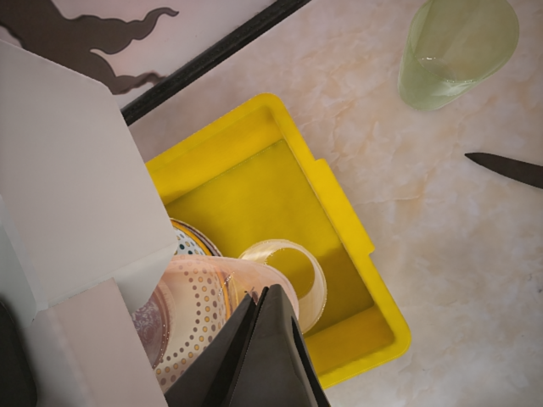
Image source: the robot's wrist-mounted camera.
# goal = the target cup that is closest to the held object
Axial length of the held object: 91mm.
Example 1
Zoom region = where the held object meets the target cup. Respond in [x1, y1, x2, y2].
[170, 170, 380, 380]
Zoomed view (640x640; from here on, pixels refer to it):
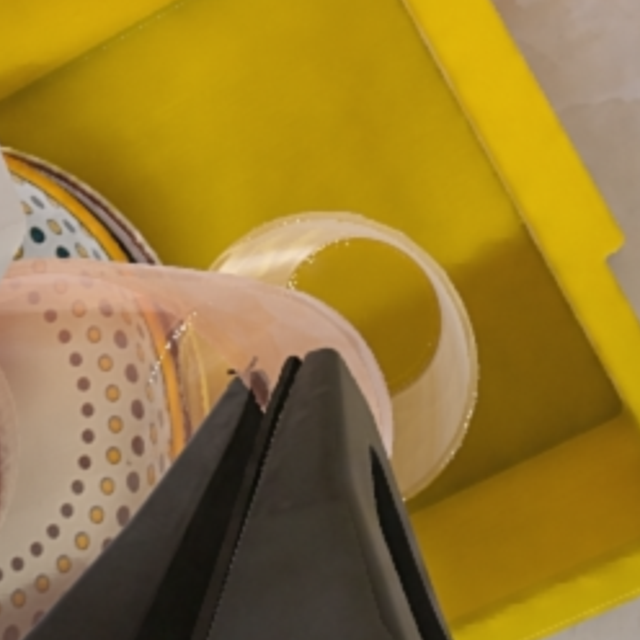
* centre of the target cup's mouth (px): [323, 364]
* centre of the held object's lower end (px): [265, 417]
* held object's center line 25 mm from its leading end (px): [223, 444]
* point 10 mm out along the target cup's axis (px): [317, 372]
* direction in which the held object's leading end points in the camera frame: [0.31, 0.11, 0.95]
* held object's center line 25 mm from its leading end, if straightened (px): [238, 448]
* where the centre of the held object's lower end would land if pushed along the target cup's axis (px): [297, 381]
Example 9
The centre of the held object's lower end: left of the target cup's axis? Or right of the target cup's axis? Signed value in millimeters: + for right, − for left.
-7.4
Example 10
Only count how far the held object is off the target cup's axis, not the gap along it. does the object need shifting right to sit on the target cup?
yes
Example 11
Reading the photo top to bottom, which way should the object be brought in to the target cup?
Toward the top
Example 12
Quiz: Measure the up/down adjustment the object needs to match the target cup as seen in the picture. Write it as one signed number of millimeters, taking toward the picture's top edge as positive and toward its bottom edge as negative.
+4.9 mm
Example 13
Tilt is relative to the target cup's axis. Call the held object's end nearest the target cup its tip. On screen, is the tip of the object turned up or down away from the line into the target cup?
down
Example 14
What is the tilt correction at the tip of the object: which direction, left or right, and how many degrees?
Left, 7°
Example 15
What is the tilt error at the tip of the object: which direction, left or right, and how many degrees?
Right, 7°
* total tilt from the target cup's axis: 8°
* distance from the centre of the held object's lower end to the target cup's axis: 8.9 mm
